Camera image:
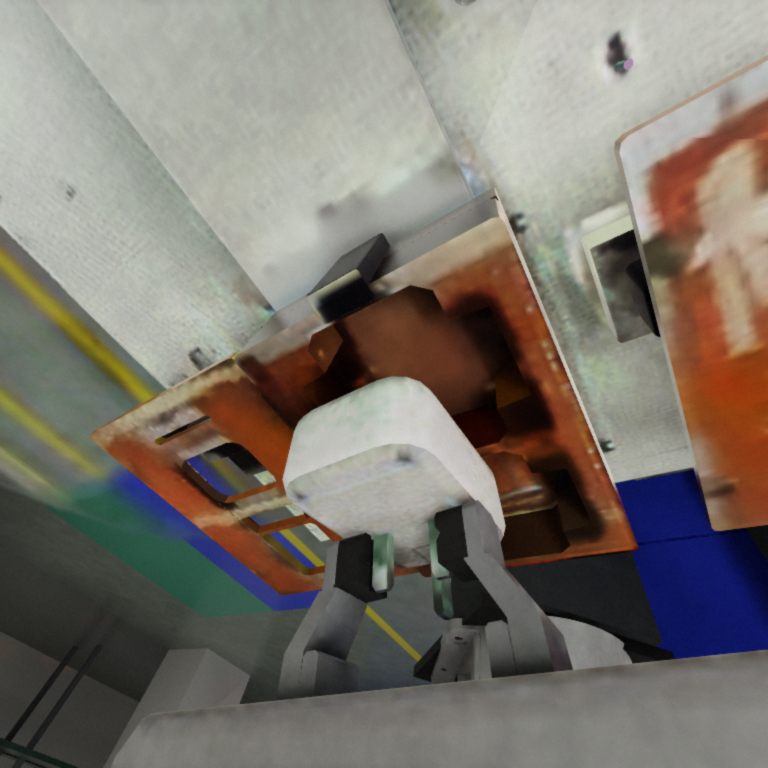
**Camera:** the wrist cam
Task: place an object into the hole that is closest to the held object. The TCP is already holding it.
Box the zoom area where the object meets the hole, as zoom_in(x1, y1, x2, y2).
zoom_in(200, 240, 650, 690)
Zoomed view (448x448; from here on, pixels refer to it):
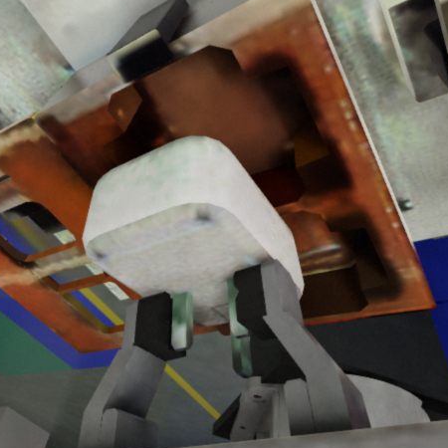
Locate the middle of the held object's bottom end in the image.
(199, 209)
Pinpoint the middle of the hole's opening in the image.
(209, 150)
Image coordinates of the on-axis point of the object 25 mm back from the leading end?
(200, 266)
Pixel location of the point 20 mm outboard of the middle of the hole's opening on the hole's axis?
(202, 180)
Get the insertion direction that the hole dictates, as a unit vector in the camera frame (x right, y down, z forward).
[0.19, -0.58, 0.79]
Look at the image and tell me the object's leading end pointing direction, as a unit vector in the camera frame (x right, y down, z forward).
[0.01, -0.68, 0.73]
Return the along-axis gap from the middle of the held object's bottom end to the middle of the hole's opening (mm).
27
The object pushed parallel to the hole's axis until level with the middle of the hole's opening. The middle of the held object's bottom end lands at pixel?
(208, 167)
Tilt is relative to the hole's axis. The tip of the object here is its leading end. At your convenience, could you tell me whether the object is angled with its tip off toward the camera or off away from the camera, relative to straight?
Toward
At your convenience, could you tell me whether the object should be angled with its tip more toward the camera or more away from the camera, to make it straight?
Away
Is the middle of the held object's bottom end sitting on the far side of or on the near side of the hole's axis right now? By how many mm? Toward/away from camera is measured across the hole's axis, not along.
10 mm to the far side
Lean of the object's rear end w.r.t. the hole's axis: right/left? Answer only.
right
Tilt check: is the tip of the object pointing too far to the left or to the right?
left
